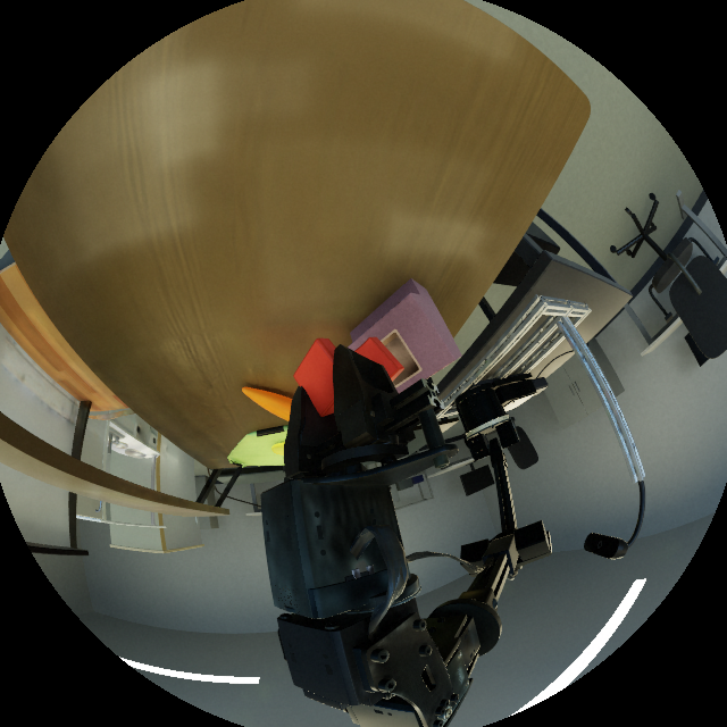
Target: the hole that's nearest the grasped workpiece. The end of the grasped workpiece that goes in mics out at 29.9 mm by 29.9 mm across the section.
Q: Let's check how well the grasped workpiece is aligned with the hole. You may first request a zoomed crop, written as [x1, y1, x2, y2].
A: [290, 280, 450, 440]
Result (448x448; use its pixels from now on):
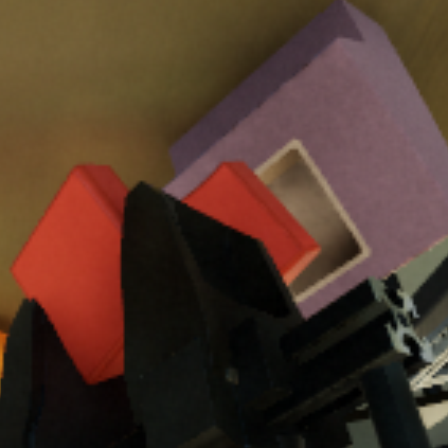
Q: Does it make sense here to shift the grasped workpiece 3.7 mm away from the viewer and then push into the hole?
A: Not yet. Swing the grasped workpiece's rear end 3° toward the bottom of the picture, pivoting on its leading end. Roll it 12° clockwise, as seen from its rear end. Then make that move, and guide it straight in.
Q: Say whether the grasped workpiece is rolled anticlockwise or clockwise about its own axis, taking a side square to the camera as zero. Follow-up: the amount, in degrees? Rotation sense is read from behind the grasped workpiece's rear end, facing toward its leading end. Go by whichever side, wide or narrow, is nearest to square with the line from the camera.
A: 33° anticlockwise
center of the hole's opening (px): (284, 231)
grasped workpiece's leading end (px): (246, 244)
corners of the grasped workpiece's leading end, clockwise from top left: (244, 158), (324, 247), (249, 328), (178, 241)
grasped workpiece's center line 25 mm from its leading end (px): (186, 257)
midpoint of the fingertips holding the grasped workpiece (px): (117, 261)
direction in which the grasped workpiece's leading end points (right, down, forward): [0.57, -0.10, 0.81]
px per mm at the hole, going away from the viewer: 3.1
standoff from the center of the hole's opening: 26.8 mm
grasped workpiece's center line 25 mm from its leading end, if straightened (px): (188, 263)
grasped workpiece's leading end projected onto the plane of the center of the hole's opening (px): (295, 228)
